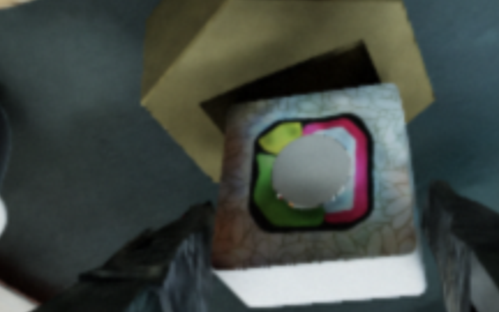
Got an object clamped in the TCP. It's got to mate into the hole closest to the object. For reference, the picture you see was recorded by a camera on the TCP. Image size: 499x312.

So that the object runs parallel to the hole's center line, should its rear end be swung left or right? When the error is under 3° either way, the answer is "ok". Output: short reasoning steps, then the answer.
Leading end at (321, 120)
30 mm back along its center line: (322, 250)
If it were straight, that would be at (349, 240)
The difference has a component of 28.7 px left
At about 5.23 px/mm, that's 28.7 / 5.23 = 5.5 mm
Its rear end leans asin(5.5 / 30) = 11° that way, so its leading end points right
=> Right
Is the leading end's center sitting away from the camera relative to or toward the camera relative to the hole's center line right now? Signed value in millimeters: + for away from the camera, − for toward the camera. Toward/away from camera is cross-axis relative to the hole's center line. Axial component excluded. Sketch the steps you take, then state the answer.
Leading end at (321, 120), hole at (298, 102)
Gap along the axis ≈ 4.1 mm
Pushed straight in, it lands at (318, 106)
Its miss has a component of 8.4 px away from the camera
Scale that way ≈ 2.88 px/mm
Offset = 8.4 / 2.88 = 2.9 mm
=> 2.9
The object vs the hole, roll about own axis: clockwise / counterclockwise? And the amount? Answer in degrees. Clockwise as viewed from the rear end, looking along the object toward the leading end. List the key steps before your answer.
Across its leading end, its midline runs from (243, 130) to (402, 109)
Matched to the hole, that would run from (247, 135) to (400, 104)
So it's rolled about 7° clockwise
=> 7° clockwise
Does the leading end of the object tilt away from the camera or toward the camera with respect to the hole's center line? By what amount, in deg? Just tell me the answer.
5° toward
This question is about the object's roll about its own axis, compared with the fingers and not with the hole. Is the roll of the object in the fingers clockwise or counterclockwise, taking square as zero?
Counterclockwise
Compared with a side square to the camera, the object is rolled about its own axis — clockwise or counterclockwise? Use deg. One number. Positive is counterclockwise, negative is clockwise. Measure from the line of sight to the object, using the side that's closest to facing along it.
12
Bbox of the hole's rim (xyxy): [197, 37, 390, 158]
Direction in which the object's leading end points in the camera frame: [-0.01, -0.76, 0.65]
